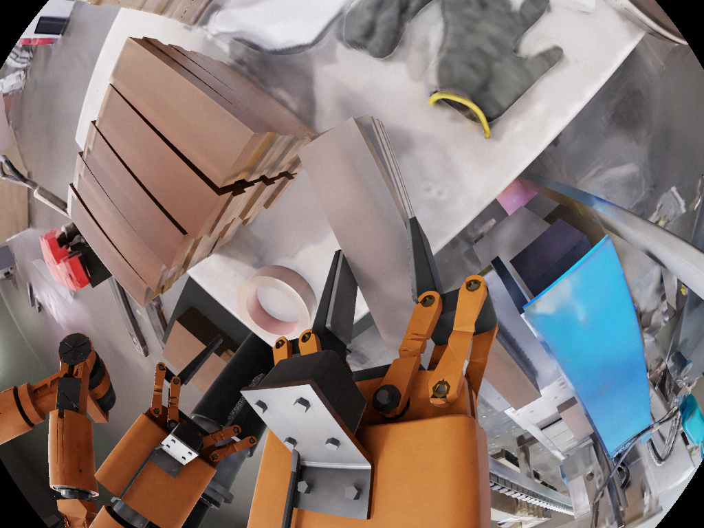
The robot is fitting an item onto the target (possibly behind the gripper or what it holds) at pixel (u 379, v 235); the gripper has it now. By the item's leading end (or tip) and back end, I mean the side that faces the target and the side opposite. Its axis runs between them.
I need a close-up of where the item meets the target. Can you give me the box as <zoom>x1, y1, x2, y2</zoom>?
<zoom>180, 80, 550, 450</zoom>
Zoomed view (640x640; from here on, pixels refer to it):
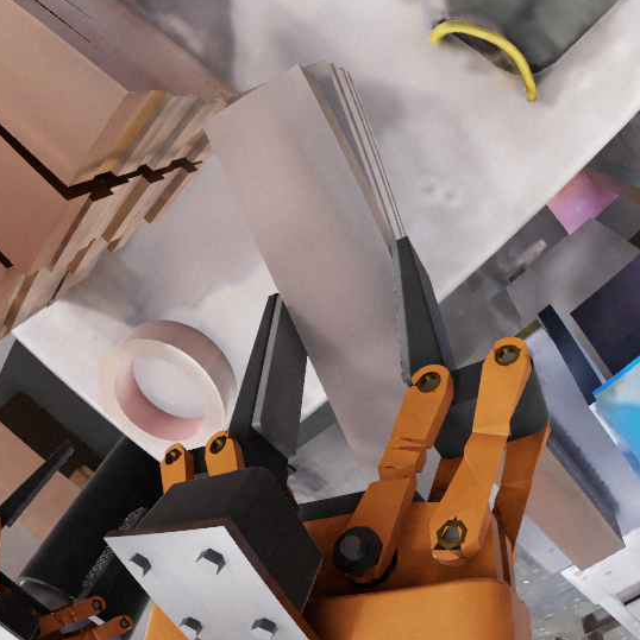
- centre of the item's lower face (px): (357, 295)
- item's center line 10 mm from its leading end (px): (351, 300)
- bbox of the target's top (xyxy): [224, 58, 442, 434]
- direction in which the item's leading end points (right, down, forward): [0.35, -0.25, 0.90]
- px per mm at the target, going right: 2.3
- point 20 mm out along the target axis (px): (340, 285)
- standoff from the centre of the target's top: 22.3 mm
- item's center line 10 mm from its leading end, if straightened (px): (355, 305)
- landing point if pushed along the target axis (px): (361, 276)
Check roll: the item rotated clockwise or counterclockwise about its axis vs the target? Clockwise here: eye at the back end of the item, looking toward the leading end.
counterclockwise
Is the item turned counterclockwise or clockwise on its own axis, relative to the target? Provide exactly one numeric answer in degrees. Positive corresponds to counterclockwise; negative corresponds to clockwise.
8
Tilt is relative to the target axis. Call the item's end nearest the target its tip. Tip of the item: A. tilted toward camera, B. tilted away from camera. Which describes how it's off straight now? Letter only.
B
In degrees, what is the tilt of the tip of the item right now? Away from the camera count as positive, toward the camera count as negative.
+7°
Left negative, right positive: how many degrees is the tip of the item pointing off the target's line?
11°
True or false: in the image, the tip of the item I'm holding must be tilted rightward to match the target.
False
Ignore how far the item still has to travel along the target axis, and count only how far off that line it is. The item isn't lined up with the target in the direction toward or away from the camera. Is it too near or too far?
Too far
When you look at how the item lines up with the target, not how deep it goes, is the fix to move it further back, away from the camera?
No
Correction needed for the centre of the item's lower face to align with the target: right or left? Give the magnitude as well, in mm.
7.5 mm left
